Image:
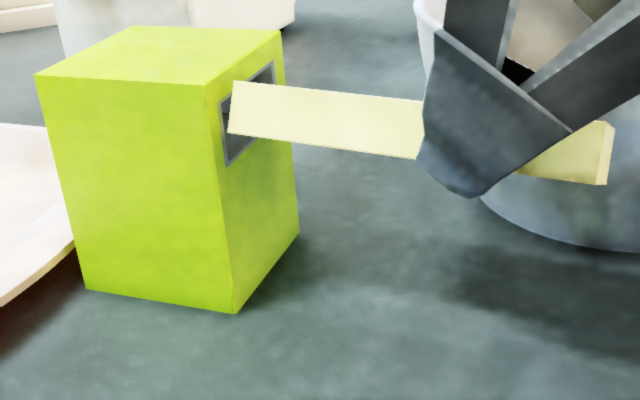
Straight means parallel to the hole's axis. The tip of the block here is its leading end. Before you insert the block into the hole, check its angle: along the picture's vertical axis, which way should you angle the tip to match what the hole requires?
Down
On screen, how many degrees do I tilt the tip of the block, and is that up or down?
3°, down
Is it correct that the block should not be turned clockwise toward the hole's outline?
Yes
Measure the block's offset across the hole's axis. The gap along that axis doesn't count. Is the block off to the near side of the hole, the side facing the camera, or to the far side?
near
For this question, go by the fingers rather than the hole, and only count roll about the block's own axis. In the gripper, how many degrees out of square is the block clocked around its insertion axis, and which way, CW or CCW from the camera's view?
28° CW
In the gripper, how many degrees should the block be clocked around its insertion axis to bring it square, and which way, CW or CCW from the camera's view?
28° CCW
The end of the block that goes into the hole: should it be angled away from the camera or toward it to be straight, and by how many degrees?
Toward the camera, 4°
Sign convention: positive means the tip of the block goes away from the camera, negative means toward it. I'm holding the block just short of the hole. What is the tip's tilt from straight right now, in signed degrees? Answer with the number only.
4
